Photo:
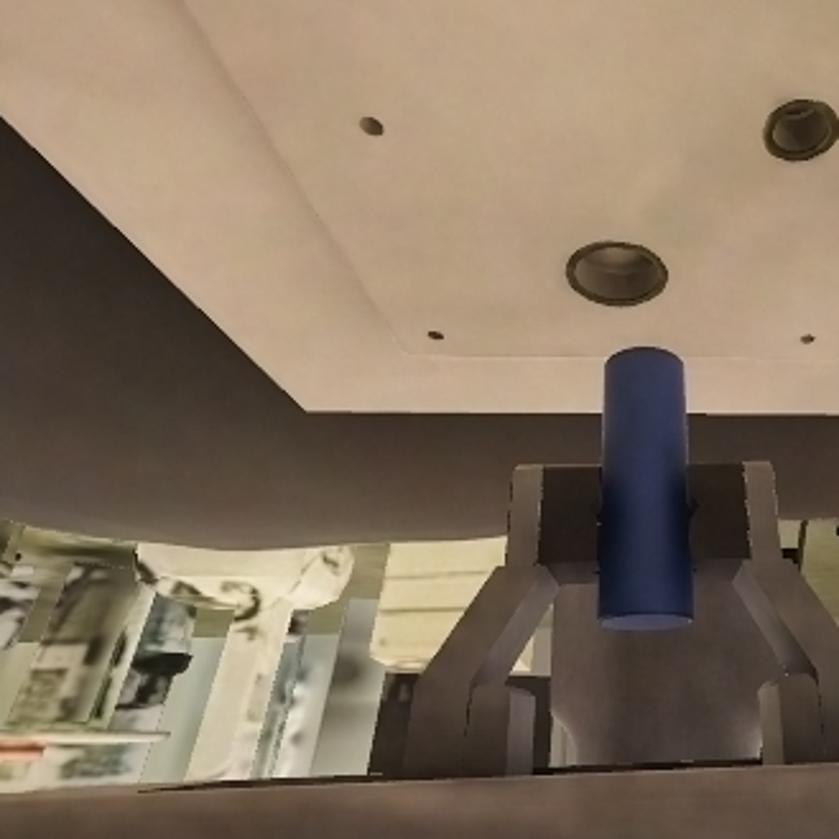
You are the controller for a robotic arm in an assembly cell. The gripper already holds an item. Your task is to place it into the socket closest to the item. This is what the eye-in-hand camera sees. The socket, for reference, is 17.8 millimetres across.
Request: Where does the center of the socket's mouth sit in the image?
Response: (617, 276)
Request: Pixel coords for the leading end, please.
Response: (644, 366)
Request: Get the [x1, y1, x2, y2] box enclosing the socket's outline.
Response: [575, 248, 659, 301]
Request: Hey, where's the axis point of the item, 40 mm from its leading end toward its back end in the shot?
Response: (646, 568)
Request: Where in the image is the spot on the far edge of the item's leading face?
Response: (642, 385)
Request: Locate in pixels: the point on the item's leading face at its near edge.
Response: (645, 344)
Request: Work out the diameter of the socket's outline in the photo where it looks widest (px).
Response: 85 px
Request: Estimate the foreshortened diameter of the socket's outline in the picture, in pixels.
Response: 53 px
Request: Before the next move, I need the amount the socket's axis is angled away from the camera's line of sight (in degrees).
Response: 52 degrees
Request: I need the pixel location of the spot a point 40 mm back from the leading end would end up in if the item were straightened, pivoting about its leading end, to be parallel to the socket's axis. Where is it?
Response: (640, 568)
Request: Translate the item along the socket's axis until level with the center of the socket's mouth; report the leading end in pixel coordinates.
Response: (645, 282)
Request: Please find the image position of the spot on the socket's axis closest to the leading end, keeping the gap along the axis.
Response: (613, 361)
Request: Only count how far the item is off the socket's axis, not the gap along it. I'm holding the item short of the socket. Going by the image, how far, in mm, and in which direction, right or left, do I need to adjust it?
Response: 6.0 mm, left
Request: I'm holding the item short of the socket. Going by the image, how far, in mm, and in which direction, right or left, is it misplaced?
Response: 6.0 mm, right
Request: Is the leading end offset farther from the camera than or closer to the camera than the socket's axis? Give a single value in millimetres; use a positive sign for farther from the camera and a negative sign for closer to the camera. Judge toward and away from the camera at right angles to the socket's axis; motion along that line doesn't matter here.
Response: 1.4
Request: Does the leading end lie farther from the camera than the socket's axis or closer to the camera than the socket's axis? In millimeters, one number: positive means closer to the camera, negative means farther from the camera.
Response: -1.4
